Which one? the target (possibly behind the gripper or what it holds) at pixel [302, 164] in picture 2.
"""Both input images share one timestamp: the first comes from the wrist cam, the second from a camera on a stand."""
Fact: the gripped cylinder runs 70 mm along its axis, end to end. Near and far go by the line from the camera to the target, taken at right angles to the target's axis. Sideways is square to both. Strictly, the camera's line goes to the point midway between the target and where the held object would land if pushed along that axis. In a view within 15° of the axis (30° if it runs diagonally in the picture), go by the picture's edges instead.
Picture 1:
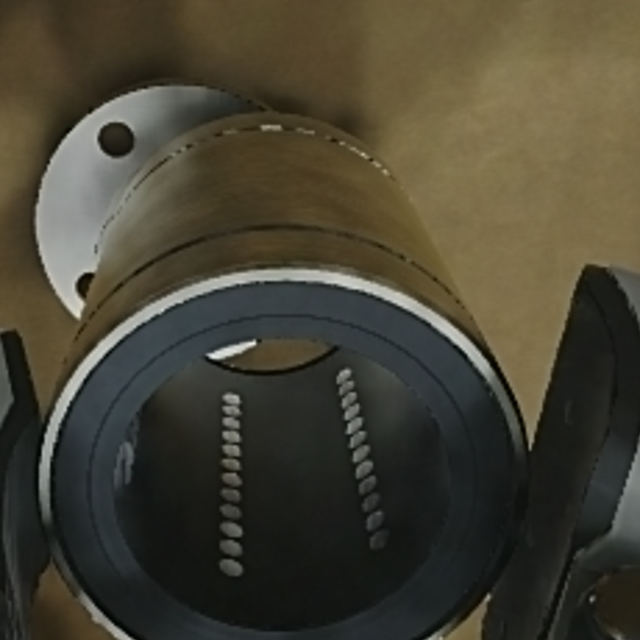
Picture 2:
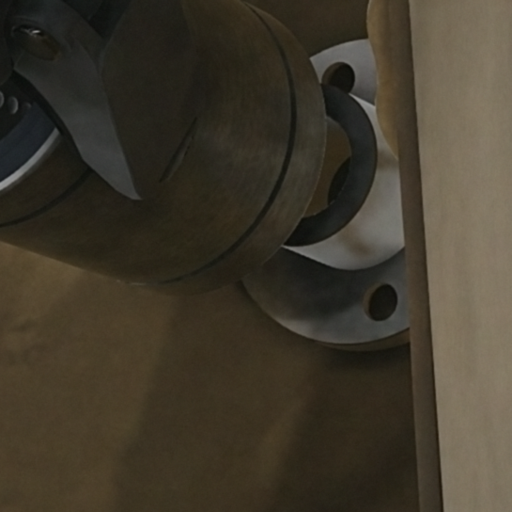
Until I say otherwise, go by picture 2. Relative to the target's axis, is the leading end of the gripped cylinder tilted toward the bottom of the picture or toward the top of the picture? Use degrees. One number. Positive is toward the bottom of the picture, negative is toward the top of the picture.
-1
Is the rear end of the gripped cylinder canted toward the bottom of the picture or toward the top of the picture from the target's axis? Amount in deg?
1° down
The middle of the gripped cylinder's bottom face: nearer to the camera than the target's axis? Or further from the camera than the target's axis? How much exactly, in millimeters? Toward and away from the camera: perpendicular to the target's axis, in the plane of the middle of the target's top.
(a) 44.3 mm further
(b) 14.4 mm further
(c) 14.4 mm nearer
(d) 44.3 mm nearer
b
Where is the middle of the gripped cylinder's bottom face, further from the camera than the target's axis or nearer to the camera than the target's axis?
Further
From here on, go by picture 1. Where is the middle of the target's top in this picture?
[176, 267]
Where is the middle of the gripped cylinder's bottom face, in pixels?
[264, 269]
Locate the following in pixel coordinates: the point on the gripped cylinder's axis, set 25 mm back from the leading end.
[269, 329]
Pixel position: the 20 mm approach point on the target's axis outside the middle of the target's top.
[170, 312]
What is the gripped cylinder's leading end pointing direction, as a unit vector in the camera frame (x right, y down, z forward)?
[0.00, -0.39, 0.92]
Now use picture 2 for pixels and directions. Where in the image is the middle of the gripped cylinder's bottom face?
[195, 147]
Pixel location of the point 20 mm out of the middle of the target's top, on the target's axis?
[242, 136]
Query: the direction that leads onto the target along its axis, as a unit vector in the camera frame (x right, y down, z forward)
[0.50, 0.17, 0.85]
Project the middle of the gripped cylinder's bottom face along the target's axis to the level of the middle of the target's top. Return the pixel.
[226, 161]
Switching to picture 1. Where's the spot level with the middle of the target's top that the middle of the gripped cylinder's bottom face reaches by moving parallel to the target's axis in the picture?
[263, 248]
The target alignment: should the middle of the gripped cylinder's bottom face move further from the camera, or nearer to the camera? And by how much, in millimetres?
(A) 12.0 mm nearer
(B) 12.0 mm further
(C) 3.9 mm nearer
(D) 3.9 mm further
D
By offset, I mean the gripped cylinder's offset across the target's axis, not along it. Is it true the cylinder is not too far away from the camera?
Yes
